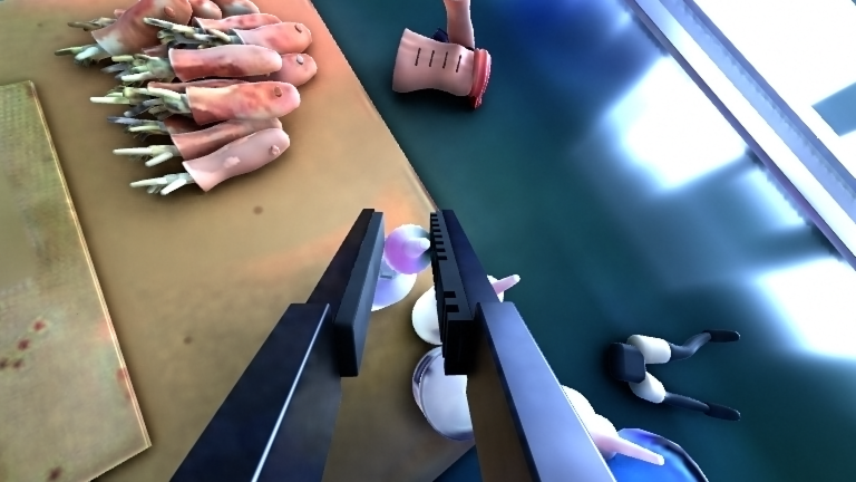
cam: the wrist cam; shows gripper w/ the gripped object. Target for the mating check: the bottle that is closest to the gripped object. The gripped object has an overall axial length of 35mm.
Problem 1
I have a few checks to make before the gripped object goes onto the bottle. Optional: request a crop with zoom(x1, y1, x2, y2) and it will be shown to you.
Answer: zoom(310, 160, 460, 310)
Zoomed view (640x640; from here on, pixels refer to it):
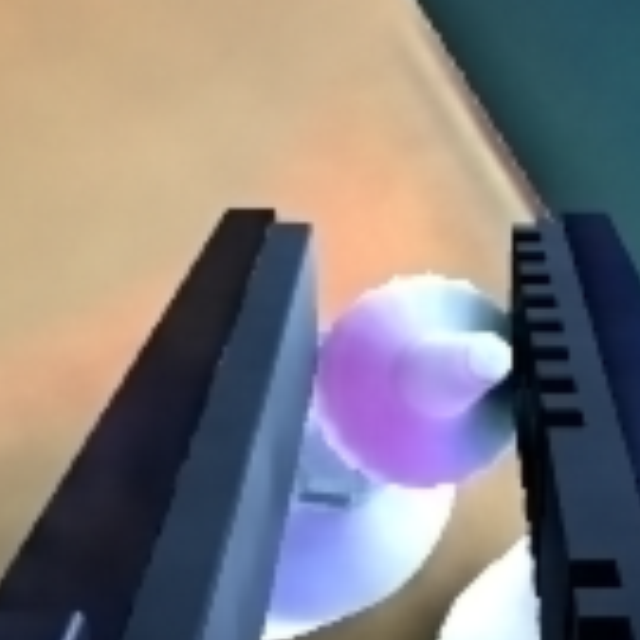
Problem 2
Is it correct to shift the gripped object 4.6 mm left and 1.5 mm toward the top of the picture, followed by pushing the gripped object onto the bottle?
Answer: Not yet. Tilt the gripped object's upper end 13° toward the top of the picture, pivoting on its bottom. Then make that move, and slide it straight on.
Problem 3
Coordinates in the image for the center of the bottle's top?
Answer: [334, 434]
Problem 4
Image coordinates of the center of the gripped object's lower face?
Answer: [410, 386]
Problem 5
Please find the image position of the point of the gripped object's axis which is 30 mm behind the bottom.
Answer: [467, 361]
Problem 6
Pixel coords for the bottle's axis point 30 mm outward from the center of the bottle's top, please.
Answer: [361, 346]
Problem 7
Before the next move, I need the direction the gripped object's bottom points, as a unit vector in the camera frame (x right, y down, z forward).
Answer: [-0.19, 0.08, 0.98]
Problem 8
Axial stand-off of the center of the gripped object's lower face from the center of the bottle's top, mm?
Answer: Hard to tell from nearly end-on: roughly 20 to 34 mm. A side view would settle it.
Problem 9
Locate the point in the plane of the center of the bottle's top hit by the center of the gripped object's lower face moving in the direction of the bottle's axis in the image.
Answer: [379, 451]
